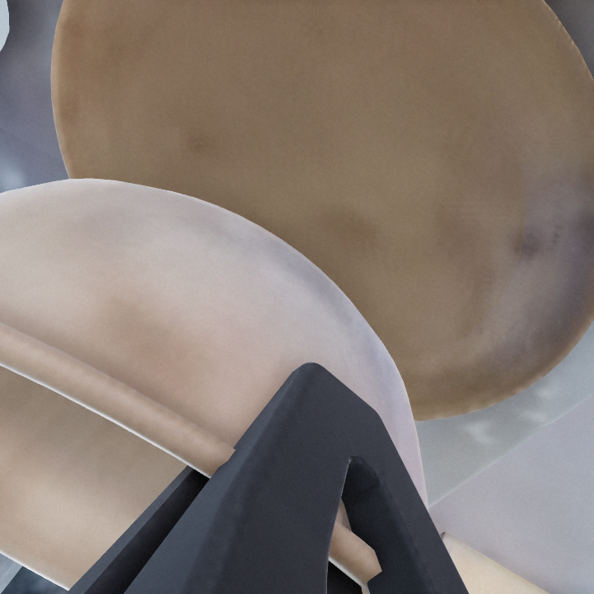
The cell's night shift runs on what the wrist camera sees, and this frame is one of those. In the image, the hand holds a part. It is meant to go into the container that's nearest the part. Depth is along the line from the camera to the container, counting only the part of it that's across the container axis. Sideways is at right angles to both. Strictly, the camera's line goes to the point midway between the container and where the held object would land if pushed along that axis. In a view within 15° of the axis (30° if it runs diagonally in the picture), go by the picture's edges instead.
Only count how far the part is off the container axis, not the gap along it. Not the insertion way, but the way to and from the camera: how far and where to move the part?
35 mm closer to the camera

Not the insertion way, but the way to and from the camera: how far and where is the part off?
35 mm too far from the camera

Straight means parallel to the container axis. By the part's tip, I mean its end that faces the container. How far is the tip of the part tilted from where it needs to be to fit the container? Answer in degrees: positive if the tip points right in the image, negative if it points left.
-5°

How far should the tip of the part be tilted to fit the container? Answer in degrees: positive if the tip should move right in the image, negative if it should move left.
+5°
